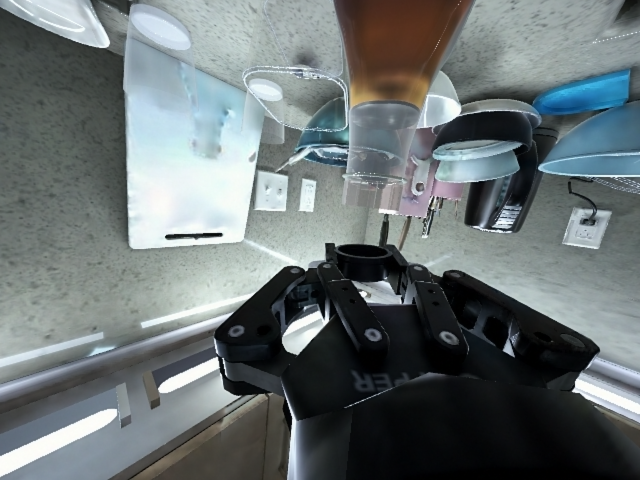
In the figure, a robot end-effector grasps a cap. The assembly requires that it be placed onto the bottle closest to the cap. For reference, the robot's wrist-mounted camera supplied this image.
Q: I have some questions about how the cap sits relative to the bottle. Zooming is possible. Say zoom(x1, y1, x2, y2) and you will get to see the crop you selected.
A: zoom(320, 160, 450, 290)
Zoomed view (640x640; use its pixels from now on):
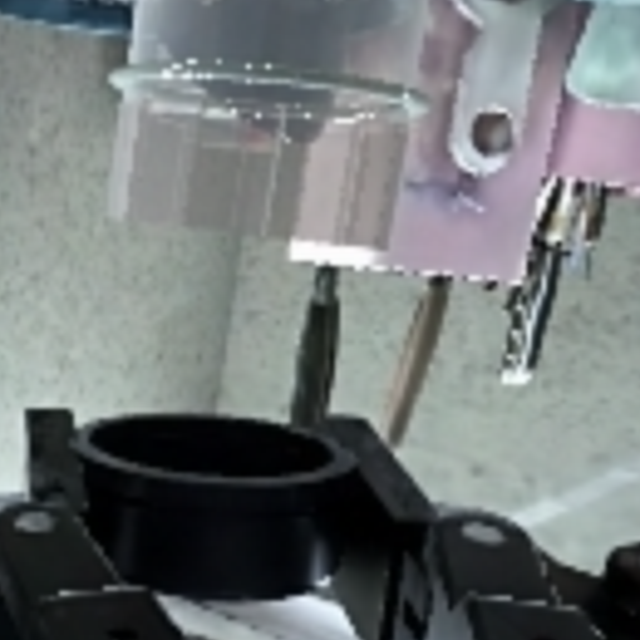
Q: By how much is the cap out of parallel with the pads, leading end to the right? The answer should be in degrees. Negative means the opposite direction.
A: 0
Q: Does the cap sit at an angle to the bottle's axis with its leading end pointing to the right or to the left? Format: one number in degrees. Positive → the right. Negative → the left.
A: -5
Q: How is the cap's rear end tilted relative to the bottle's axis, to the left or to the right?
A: Right
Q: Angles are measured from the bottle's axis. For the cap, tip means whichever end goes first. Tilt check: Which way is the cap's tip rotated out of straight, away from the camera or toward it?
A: The tip is rotated 2° toward the camera.
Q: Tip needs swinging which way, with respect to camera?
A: Away from the camera.
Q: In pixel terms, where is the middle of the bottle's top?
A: [245, 233]
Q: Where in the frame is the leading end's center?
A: [209, 442]
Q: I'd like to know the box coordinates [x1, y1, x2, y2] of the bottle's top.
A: [108, 217, 389, 251]
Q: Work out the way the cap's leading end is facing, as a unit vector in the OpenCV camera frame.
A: [0.02, -0.98, -0.21]
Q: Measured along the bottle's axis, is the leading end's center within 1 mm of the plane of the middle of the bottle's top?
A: No
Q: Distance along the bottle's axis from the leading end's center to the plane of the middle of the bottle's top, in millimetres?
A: 31 mm
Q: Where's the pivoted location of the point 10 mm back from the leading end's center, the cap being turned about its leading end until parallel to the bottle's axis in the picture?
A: [199, 508]
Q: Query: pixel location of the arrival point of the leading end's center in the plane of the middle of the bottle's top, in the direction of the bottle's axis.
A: [242, 231]
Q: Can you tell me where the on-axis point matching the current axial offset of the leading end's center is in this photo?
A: [208, 465]
